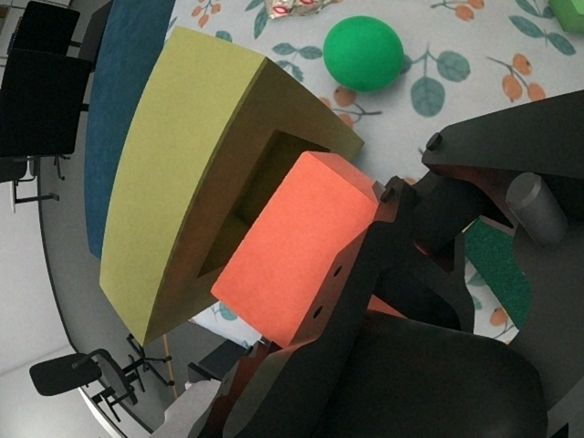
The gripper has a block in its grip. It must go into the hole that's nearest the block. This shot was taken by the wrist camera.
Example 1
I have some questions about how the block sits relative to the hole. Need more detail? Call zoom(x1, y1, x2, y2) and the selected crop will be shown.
zoom(120, 100, 380, 360)
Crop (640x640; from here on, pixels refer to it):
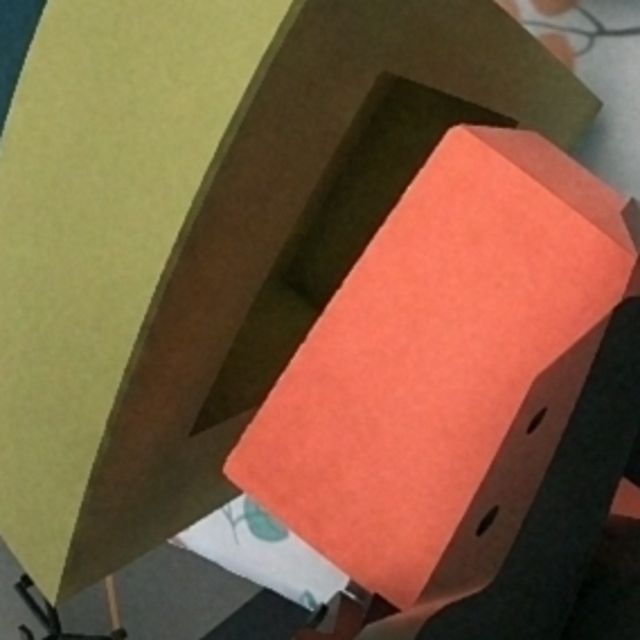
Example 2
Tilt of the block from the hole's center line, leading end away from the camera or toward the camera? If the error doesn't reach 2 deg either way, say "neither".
Toward
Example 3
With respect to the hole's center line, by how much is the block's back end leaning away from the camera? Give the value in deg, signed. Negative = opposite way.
8
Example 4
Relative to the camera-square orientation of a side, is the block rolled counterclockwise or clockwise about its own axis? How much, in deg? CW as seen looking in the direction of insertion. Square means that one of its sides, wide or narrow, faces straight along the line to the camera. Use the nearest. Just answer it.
23 deg counterclockwise
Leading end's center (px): [394, 276]
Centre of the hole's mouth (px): [372, 259]
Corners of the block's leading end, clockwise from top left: [453, 119], [532, 128], [367, 350], [217, 471]
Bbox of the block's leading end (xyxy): [217, 119, 532, 471]
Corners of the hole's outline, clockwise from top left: [381, 69], [520, 121], [368, 353], [186, 439]
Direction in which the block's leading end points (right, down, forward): [-0.77, -0.63, 0.10]
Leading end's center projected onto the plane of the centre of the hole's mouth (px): [369, 256]
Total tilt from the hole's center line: 8 deg
